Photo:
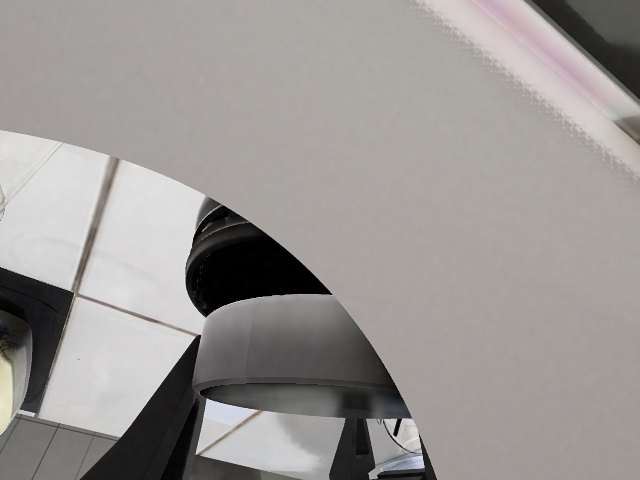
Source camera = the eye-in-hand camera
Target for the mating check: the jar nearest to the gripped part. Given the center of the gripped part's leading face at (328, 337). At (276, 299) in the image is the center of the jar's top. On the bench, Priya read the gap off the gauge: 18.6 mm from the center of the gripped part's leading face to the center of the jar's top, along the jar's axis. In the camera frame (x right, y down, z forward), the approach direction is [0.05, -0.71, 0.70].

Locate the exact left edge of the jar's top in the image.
(184, 289)
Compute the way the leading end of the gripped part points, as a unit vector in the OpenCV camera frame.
[0.06, -0.88, 0.48]
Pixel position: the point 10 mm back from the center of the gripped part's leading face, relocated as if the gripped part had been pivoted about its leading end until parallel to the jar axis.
(326, 373)
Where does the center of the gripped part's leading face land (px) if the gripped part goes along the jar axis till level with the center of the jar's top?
(330, 283)
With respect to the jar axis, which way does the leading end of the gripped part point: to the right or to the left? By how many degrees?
1° left
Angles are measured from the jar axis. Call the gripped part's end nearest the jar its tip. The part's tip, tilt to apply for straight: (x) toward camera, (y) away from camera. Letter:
y
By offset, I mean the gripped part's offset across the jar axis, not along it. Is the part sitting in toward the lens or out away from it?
in
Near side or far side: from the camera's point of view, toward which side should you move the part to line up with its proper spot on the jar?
Far side
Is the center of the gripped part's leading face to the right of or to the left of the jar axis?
right
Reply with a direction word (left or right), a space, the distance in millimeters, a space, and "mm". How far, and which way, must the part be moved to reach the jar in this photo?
left 16.2 mm
